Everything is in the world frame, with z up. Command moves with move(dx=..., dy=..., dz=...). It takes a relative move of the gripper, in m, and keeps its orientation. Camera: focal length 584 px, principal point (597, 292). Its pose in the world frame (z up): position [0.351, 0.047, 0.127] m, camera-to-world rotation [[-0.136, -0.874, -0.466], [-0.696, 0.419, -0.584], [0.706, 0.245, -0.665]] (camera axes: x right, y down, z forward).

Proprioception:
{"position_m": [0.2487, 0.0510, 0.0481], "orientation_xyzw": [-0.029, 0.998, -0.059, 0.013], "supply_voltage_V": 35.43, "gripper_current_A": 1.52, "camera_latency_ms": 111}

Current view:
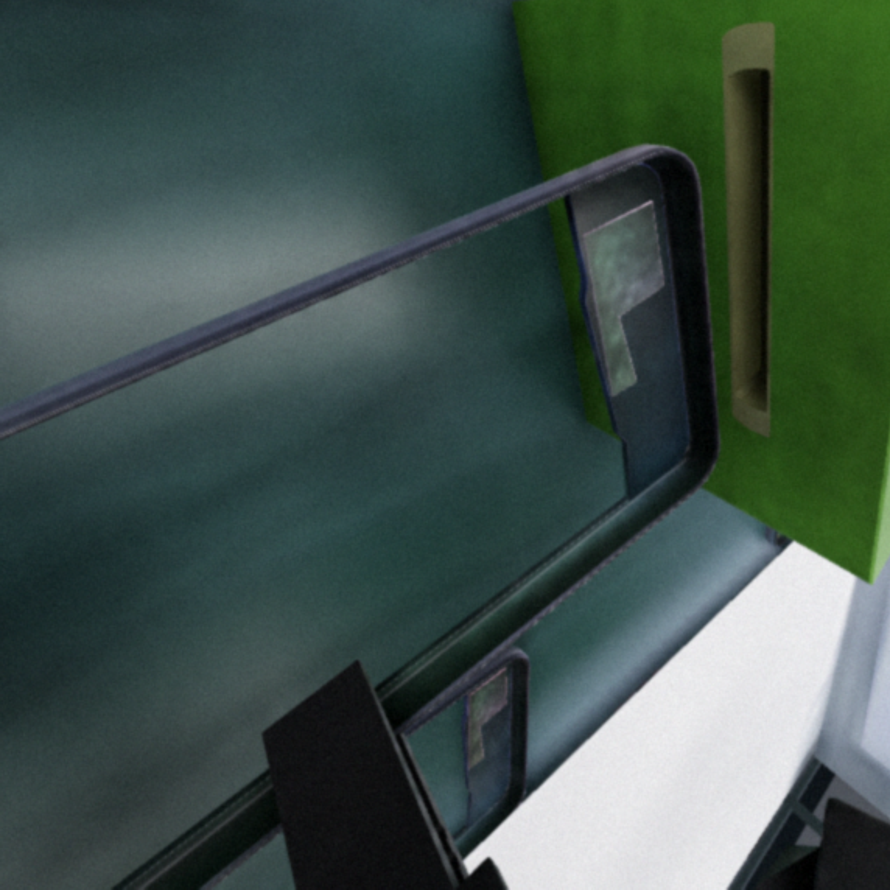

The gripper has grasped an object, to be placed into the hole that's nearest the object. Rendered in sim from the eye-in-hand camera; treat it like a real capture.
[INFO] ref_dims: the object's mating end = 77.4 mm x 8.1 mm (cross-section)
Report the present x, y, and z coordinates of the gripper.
[0.2487, 0.0510, 0.0481]
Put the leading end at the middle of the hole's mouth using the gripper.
move(dx=0.0045, dy=-0.0197, dz=-0.0010)
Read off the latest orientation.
[-0.029, 0.998, -0.059, 0.013]
